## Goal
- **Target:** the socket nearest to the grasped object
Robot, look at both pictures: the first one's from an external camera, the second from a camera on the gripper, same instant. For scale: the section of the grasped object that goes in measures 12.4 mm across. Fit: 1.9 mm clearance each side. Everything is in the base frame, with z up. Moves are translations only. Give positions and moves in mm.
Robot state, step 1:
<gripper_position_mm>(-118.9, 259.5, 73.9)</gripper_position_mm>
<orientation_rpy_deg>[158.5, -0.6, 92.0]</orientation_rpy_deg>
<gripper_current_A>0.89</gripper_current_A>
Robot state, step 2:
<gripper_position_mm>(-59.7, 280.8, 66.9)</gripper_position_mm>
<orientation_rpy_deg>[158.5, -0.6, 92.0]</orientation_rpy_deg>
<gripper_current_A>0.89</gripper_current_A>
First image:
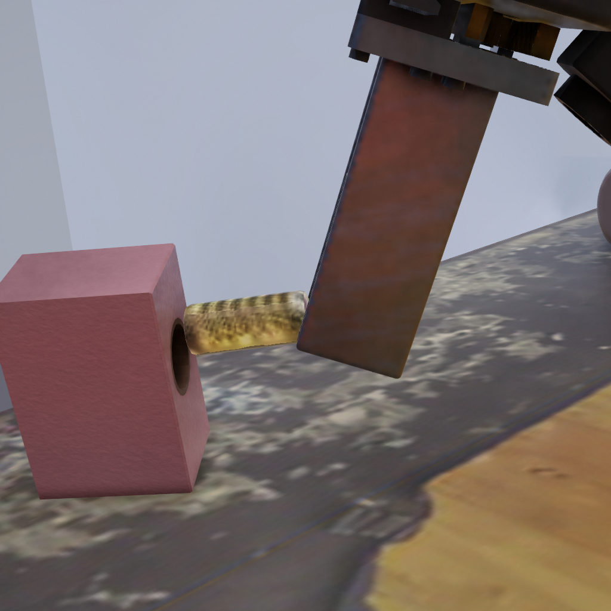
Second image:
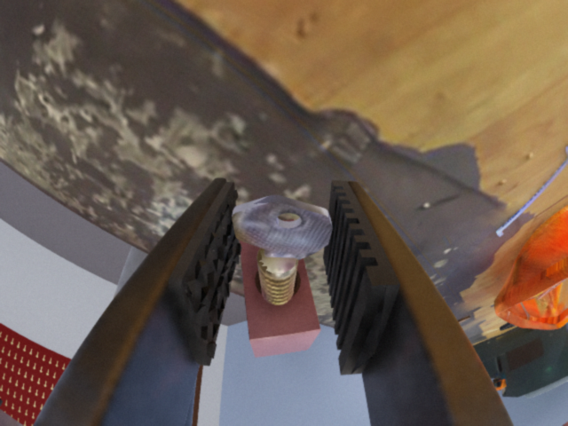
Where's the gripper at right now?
(-59.7, 280.8, 66.9)
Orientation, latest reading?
[158.5, -0.6, 92.0]
